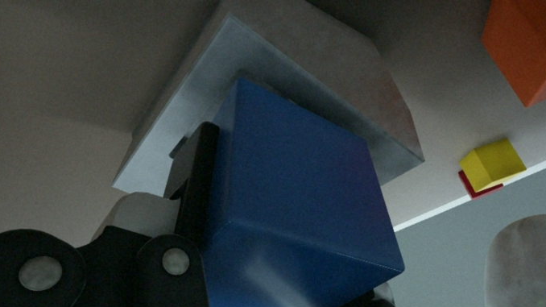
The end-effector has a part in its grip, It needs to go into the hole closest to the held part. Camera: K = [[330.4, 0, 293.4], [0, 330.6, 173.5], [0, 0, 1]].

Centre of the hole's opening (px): (261, 152)
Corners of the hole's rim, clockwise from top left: (240, 65), (361, 147), (274, 206), (167, 156)
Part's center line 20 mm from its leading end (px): (271, 202)
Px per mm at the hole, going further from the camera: 1.8
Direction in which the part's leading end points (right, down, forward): [-0.07, -0.74, 0.66]
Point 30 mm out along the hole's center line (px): (253, 219)
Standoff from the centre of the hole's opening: 7.3 mm
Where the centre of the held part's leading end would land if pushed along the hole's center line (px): (271, 142)
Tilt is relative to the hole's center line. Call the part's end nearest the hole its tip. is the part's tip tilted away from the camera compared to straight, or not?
yes
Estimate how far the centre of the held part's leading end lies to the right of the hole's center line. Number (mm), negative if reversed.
3.3
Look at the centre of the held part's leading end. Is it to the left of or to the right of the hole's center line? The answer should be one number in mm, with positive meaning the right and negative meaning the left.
3.3
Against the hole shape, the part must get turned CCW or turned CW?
CW
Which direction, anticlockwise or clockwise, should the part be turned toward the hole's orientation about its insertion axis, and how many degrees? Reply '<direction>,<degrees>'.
clockwise,6
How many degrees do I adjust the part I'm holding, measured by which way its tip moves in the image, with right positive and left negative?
5°
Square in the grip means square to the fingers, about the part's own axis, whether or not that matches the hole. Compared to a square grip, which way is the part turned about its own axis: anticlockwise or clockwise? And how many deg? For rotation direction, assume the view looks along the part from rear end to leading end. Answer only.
6° anticlockwise
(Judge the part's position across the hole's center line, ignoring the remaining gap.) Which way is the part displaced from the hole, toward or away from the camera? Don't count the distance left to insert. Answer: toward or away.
toward
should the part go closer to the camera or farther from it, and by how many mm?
farther from the camera, 5.7 mm
